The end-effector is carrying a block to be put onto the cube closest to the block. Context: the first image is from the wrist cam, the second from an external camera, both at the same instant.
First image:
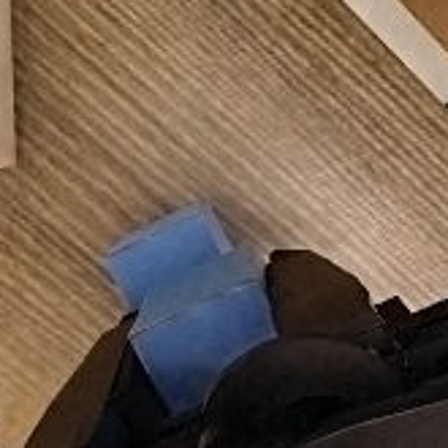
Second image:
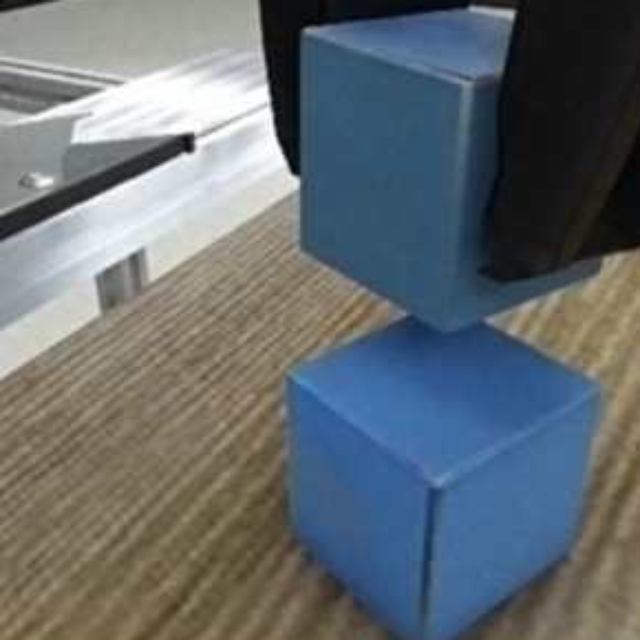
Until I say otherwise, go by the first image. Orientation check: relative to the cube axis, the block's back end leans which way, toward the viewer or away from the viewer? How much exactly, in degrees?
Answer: 1° away
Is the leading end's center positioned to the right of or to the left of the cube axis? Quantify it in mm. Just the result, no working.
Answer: 14 mm right
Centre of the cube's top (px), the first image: (177, 285)
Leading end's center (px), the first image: (225, 314)
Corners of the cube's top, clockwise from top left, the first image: (100, 258), (200, 210), (252, 310), (156, 354)
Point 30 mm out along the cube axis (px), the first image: (161, 326)
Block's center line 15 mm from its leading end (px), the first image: (224, 338)
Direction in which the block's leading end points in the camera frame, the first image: [-0.04, -0.31, 0.95]
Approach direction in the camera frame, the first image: [-0.03, -0.28, 0.96]
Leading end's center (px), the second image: (447, 262)
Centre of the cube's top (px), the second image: (440, 375)
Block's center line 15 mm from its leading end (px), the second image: (458, 155)
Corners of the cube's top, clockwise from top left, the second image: (275, 367), (443, 296), (609, 384), (436, 487)
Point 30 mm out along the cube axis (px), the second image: (458, 148)
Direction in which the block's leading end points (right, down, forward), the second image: [-0.04, 0.86, 0.50]
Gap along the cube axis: 9 mm
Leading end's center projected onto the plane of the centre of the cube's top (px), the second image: (443, 320)
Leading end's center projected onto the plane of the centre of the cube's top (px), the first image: (226, 302)
